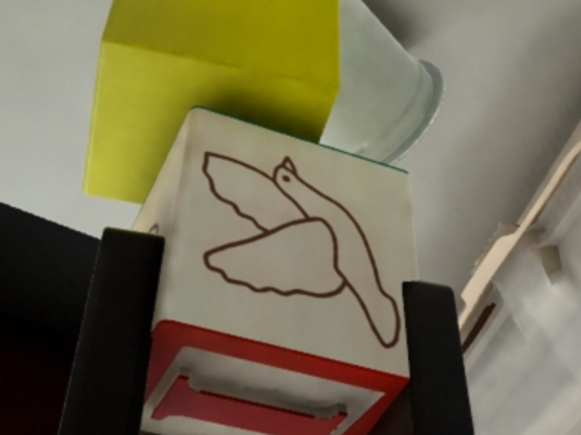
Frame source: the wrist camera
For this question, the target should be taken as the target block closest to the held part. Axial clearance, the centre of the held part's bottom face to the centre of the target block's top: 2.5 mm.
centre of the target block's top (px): [202, 145]
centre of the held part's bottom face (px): [261, 207]
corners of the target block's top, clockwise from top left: [99, 38], [343, 87], [286, 232], [79, 196]
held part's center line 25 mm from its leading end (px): [251, 377]
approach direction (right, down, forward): [0.02, -0.69, 0.72]
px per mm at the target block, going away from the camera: 5.3
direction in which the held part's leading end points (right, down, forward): [0.02, -0.70, 0.72]
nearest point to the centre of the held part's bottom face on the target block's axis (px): [200, 160]
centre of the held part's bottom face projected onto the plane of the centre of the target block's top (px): [262, 193]

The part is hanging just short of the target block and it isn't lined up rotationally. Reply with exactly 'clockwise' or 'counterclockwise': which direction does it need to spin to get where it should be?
counterclockwise

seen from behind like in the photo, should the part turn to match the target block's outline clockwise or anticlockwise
anticlockwise

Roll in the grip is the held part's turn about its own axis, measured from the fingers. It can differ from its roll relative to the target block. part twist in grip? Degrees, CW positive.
+7°

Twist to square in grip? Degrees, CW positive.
-7°

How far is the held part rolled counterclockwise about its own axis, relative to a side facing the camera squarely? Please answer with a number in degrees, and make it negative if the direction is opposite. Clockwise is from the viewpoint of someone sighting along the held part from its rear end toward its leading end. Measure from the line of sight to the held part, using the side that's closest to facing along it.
-20

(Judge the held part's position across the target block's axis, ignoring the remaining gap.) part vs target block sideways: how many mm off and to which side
8.6 mm, right

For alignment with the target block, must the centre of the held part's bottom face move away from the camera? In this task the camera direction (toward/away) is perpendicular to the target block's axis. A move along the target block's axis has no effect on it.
no

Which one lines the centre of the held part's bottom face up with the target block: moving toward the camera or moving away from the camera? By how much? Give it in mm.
toward, 8.4 mm
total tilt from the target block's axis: 0°
